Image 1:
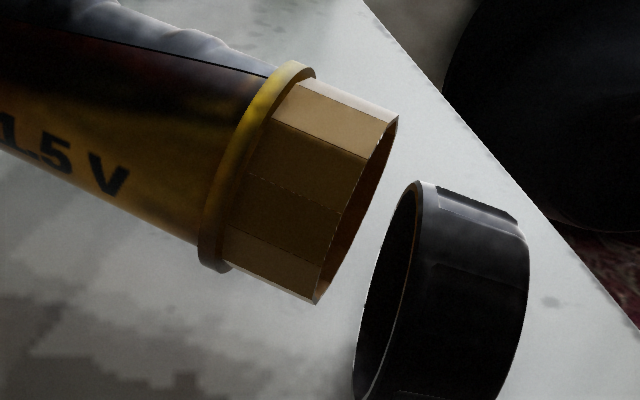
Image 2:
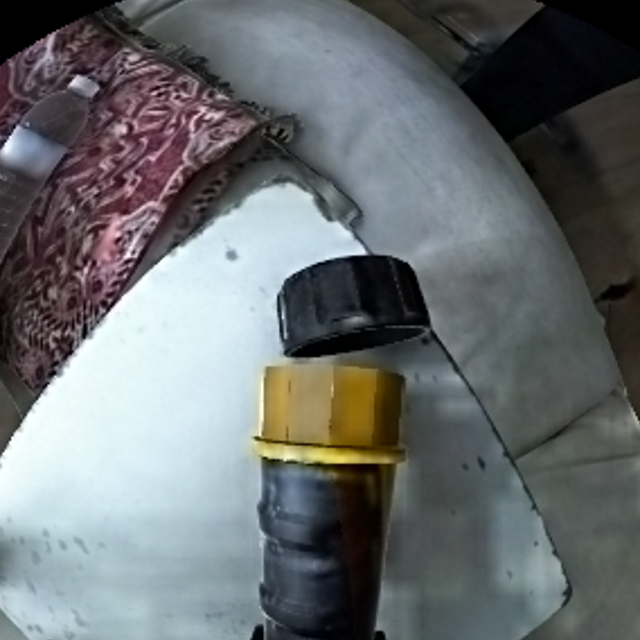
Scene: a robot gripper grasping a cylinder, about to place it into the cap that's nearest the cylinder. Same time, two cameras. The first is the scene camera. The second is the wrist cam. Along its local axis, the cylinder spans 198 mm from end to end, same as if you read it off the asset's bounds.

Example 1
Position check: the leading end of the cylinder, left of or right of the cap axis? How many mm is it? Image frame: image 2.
9.7 mm left
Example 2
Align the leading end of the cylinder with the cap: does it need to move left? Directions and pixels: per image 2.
no
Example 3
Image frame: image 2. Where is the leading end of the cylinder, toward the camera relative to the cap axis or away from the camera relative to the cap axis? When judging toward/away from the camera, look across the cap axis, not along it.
toward
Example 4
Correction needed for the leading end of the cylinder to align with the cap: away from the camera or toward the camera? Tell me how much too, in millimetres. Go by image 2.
12.9 mm away
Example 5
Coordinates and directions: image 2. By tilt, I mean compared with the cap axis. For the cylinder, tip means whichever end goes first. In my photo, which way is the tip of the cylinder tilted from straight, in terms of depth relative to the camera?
Away from the camera
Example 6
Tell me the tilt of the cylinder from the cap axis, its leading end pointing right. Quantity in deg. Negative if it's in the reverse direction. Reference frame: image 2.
14
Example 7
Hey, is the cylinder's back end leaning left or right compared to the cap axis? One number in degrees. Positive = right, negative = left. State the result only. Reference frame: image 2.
-14
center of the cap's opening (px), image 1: [383, 293]
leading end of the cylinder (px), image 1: [357, 211]
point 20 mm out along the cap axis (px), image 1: [294, 270]
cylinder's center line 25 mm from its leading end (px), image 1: [255, 166]
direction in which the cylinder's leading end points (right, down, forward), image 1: [0.90, 0.40, -0.15]
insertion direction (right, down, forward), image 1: [0.96, 0.26, 0.05]
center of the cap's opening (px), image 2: [357, 342]
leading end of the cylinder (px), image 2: [334, 372]
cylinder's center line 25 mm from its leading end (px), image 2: [329, 449]
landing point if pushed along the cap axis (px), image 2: [327, 342]
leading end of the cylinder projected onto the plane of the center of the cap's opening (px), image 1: [400, 223]
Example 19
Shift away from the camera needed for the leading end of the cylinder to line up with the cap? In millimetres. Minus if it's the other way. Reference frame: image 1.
-0.9
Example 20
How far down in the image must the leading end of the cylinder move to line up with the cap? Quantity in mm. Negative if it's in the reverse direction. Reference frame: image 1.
16.1
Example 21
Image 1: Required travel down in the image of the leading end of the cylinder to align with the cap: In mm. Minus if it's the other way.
16.1
